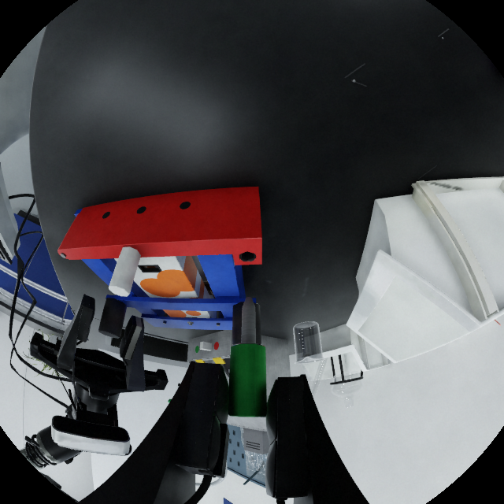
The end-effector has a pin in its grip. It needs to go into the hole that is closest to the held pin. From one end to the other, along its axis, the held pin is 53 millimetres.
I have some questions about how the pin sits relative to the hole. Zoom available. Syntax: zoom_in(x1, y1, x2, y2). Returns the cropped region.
zoom_in(190, 200, 340, 350)
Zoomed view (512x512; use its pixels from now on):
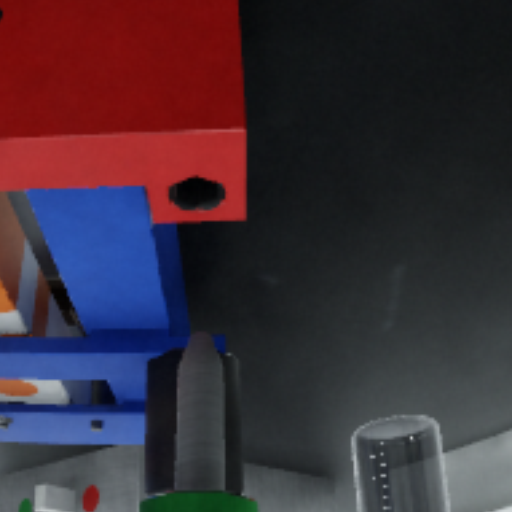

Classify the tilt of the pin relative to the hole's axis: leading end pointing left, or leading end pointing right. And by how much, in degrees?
right, 1°

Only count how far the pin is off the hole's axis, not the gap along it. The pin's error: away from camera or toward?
Toward the camera.

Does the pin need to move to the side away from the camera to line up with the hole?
Yes

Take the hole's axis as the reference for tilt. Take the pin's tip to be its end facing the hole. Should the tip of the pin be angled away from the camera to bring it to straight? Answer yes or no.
no
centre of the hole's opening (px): (196, 195)
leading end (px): (201, 335)
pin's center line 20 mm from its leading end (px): (199, 474)
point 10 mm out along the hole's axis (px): (197, 249)
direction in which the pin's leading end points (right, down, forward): [0.00, -0.74, 0.67]
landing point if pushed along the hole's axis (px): (199, 178)
